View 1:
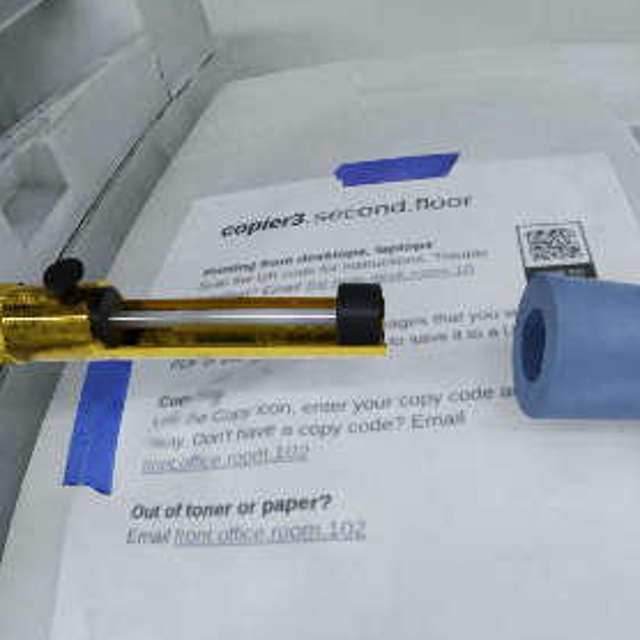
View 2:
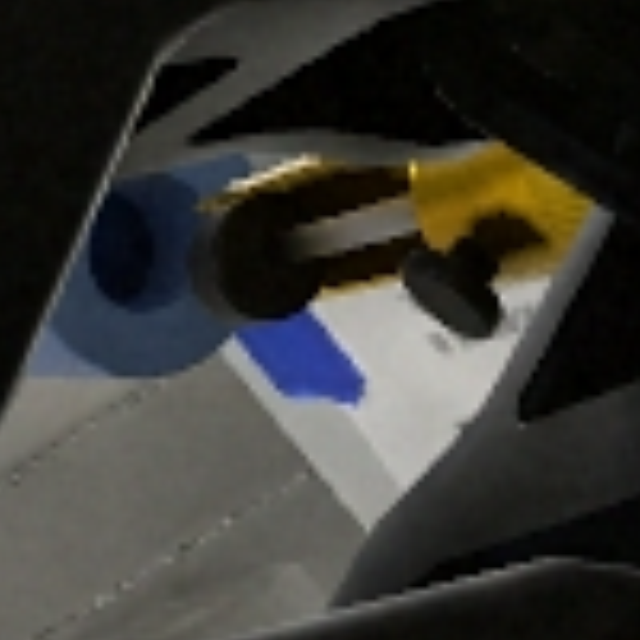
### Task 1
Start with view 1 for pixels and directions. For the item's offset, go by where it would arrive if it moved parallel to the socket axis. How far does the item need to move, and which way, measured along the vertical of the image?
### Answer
3.5 mm toward the bottom
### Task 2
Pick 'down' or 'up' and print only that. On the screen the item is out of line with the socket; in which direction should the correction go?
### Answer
down
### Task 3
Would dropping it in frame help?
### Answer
Yes
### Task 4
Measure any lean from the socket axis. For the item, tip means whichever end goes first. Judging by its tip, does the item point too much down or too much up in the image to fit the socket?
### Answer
up
